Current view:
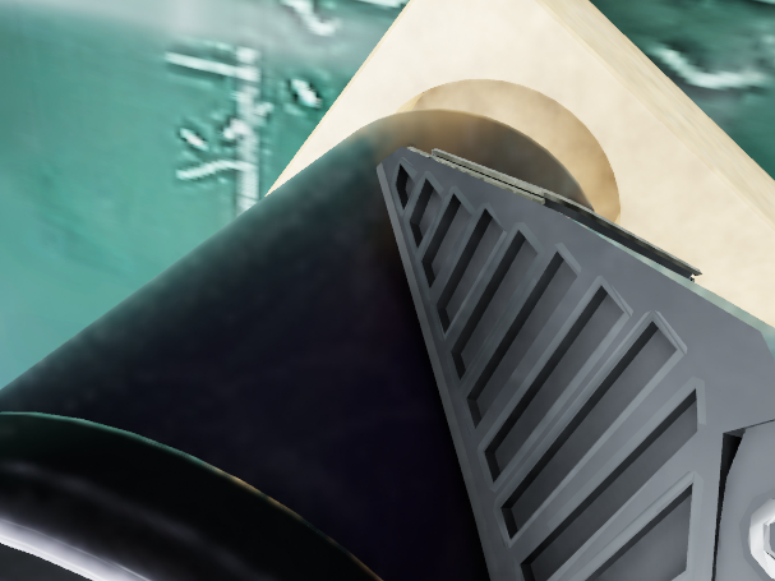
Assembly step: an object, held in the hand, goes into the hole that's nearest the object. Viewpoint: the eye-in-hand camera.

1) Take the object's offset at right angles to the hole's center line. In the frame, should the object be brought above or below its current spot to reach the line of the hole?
Below

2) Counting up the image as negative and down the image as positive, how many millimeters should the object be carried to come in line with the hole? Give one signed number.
+3 mm

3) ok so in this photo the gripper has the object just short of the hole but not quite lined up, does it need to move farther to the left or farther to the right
farther to the left
